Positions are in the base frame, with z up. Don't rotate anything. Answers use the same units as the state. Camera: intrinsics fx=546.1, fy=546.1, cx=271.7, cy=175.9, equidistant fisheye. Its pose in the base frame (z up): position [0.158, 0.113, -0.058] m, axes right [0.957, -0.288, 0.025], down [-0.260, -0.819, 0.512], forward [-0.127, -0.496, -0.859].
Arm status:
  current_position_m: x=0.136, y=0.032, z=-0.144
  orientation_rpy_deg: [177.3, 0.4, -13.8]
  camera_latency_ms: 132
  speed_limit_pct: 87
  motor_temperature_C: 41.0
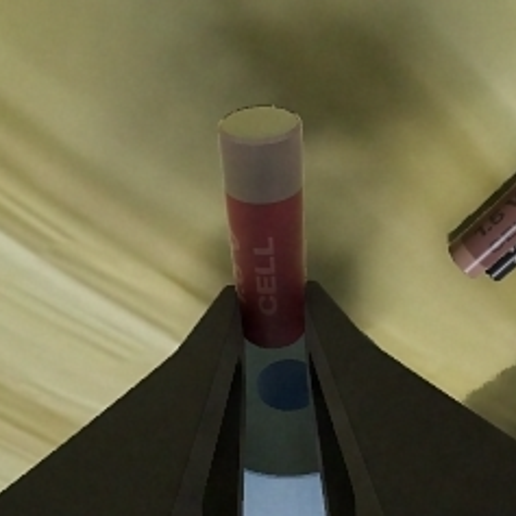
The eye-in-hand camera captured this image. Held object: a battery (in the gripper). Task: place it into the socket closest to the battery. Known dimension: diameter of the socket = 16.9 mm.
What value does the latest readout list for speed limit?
87%
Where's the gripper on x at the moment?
0.136 m
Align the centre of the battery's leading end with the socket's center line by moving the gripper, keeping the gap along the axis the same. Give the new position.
x=0.139, y=0.031, z=-0.147
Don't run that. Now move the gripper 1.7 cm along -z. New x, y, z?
x=0.136, y=0.032, z=-0.161
